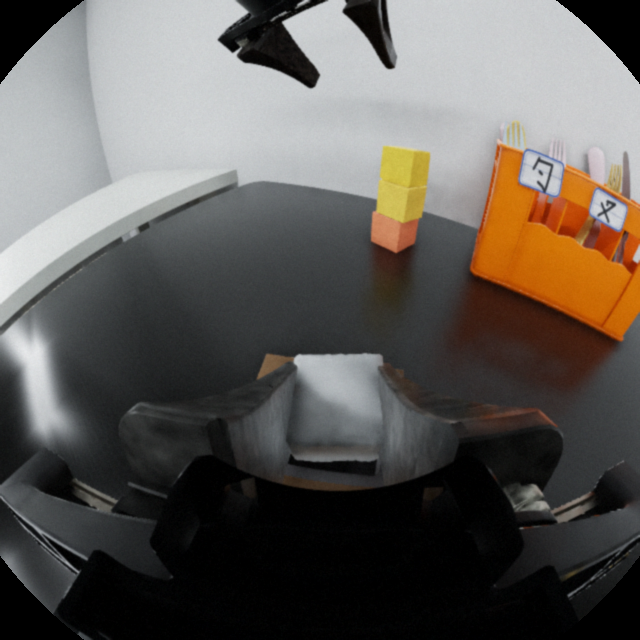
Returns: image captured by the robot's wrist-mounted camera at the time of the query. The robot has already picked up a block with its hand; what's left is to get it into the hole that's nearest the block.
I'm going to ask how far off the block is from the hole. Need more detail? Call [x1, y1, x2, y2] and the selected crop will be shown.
[260, 350, 440, 530]
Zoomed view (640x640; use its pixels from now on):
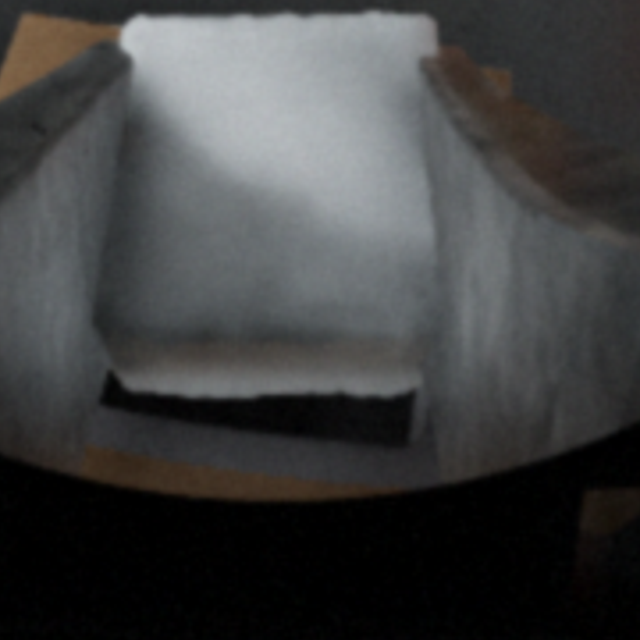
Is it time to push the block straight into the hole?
No. Swing the block's top 6.0° away from the camera, pivoting on its leading end. Turn it 7.7° clockwise, as seen from its top. Then slide it straight in.
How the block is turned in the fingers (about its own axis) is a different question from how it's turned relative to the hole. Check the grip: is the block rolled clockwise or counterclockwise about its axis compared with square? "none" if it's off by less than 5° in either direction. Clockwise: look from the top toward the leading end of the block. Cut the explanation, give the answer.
none
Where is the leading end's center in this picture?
(270, 257)
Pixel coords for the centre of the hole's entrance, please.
(271, 271)
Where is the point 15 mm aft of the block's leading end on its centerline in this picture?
(270, 210)
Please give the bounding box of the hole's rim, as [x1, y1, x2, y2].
[66, 111, 447, 452]
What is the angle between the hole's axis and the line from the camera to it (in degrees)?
24.2
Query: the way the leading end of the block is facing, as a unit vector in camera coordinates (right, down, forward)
[0.05, 0.65, 0.76]
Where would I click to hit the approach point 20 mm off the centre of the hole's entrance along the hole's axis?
(275, 190)
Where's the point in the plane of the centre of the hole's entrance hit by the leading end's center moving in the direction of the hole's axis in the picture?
(269, 264)
